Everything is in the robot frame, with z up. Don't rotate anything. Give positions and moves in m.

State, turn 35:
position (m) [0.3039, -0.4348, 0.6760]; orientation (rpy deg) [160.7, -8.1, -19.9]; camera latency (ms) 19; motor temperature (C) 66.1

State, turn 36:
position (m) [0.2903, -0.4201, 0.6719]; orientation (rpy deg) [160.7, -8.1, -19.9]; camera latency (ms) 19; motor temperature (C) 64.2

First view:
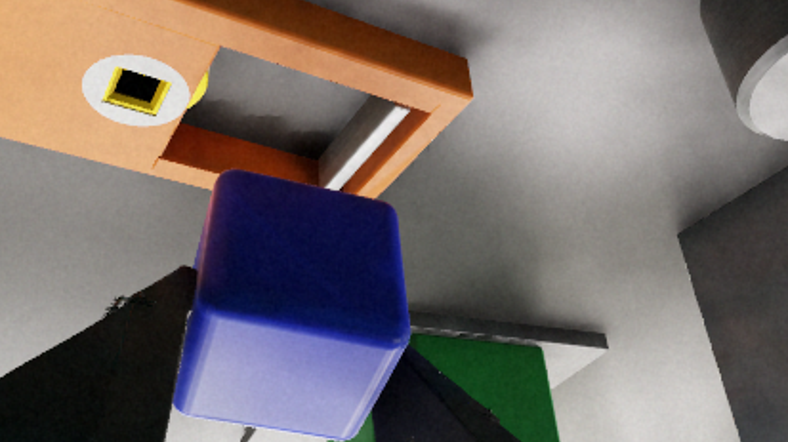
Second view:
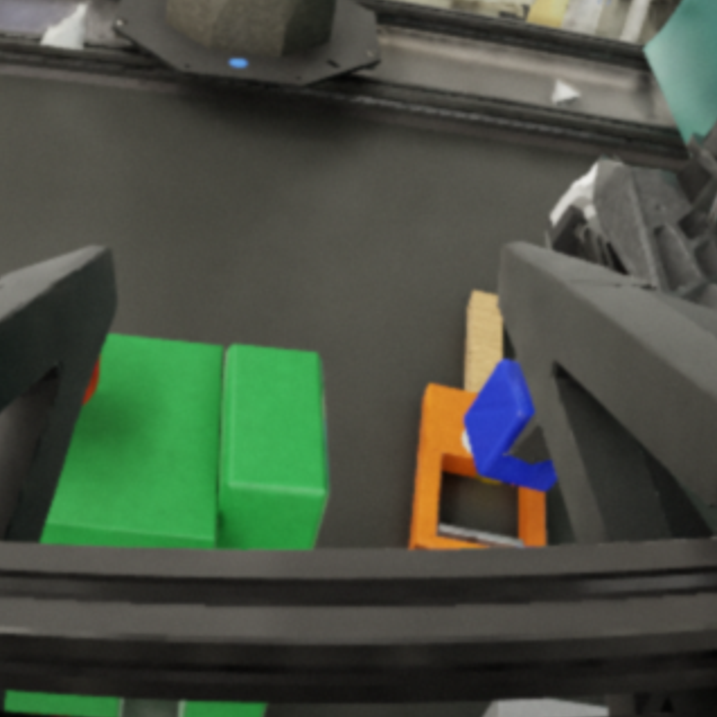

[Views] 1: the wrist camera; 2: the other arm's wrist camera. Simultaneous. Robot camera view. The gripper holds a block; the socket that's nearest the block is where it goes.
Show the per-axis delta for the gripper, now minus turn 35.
[-0.0136, 0.0147, -0.0041]

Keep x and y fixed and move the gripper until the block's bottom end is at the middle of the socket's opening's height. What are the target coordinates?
[0.2903, -0.4201, 0.6408]

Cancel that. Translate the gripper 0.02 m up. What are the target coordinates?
[0.2903, -0.4201, 0.6919]
